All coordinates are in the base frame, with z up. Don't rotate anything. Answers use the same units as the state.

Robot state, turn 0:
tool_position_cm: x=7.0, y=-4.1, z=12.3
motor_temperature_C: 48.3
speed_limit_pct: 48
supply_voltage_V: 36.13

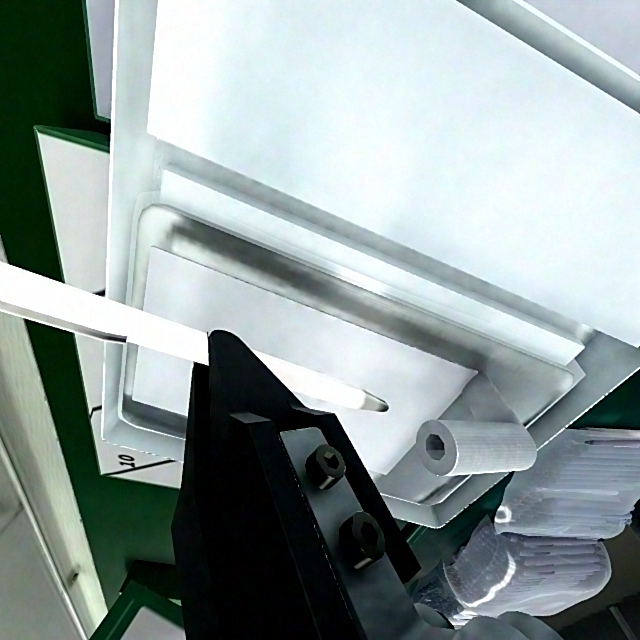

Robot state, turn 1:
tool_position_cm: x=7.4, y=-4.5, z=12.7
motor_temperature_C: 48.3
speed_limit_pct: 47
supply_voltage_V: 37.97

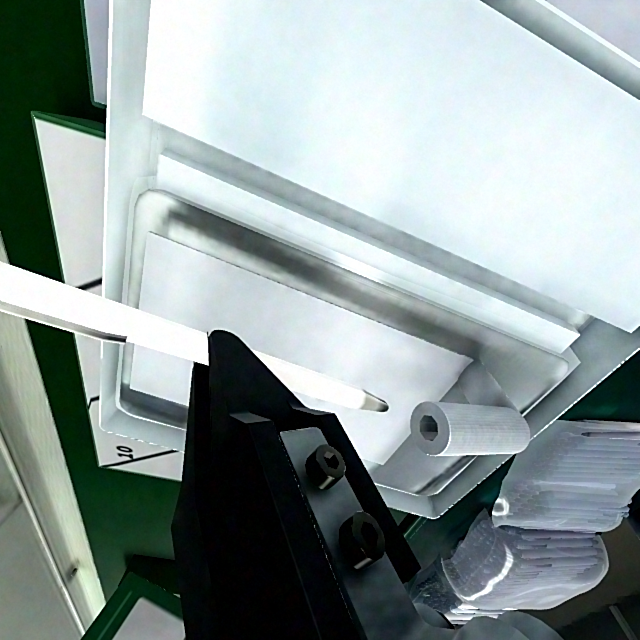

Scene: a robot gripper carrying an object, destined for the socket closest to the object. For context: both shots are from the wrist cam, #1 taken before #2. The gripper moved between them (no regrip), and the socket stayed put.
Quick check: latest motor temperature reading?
48.3 C

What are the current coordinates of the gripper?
x=7.4, y=-4.5, z=12.7

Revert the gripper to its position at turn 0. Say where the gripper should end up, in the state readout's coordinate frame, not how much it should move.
x=7.0, y=-4.1, z=12.3
